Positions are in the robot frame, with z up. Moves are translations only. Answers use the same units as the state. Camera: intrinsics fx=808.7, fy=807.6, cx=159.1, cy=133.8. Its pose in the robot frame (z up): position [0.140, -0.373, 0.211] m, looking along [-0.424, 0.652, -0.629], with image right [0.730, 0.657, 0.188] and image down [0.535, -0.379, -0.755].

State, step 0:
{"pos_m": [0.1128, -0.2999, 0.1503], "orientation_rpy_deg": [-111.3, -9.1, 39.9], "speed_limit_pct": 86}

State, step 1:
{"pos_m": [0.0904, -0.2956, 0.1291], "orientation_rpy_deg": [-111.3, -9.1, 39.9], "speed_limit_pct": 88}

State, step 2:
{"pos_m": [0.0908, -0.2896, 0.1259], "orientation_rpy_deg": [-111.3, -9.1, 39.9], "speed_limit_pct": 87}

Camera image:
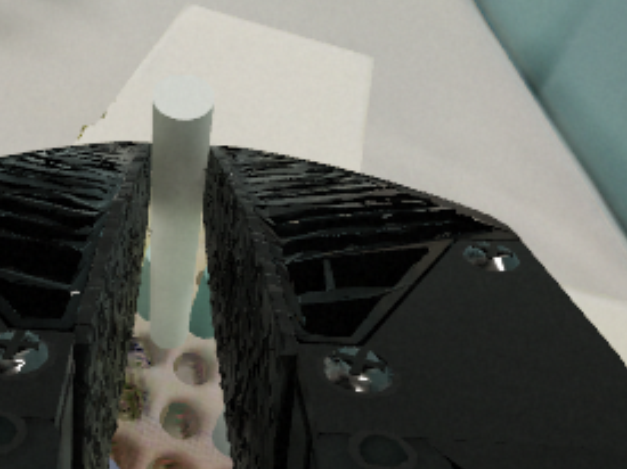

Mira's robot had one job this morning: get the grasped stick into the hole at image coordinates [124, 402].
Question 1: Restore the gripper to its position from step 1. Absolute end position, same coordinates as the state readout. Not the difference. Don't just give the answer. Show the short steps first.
Now at [0.0908, -0.2896, 0.1259]
Move by [-0.0004, -0.0060, 0.0032]
x: 0.0908 - 0.0004 = 0.0904
y: -0.2896 - 0.0060 = -0.2956
z: 0.1259 + 0.0032 = 0.1291
=> [0.0904, -0.2956, 0.1291]
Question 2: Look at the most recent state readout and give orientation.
[-111.3, -9.1, 39.9]
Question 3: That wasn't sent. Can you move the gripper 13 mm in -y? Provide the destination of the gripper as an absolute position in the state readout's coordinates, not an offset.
[0.0908, -0.3026, 0.1259]
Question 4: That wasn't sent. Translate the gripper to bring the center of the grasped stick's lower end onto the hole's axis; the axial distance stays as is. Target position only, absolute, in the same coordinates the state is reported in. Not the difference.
[0.0890, -0.2955, 0.1259]
